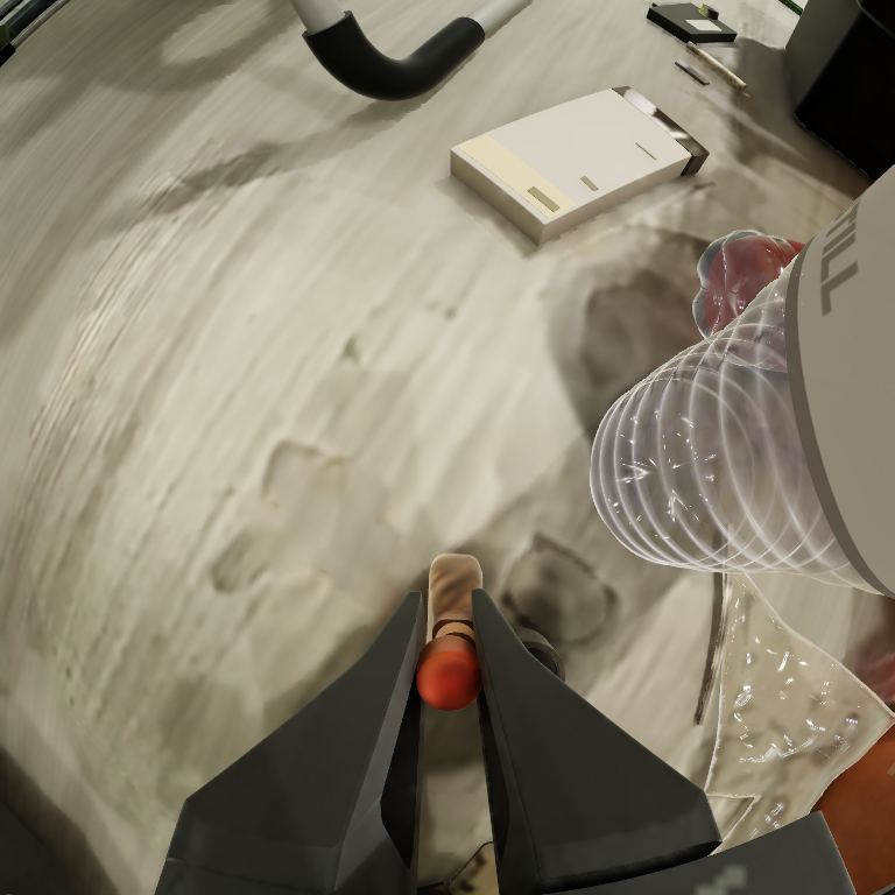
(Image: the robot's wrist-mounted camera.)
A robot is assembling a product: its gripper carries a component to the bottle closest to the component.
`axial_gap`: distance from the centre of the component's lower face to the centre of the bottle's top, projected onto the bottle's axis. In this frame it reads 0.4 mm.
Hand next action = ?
Move the component 1.5 mm to the right and 1.9 mm toward the viewer. Then guide it straight on.

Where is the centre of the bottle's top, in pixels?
(456, 653)

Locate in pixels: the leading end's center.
(448, 662)

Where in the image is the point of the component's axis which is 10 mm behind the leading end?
(449, 678)

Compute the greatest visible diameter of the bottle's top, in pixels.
45

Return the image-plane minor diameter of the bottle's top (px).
42

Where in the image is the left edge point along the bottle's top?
(433, 653)

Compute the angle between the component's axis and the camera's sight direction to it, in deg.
17

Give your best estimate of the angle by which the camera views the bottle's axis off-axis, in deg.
16

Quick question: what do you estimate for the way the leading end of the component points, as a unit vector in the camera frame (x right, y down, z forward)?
[0.00, 0.16, 0.99]
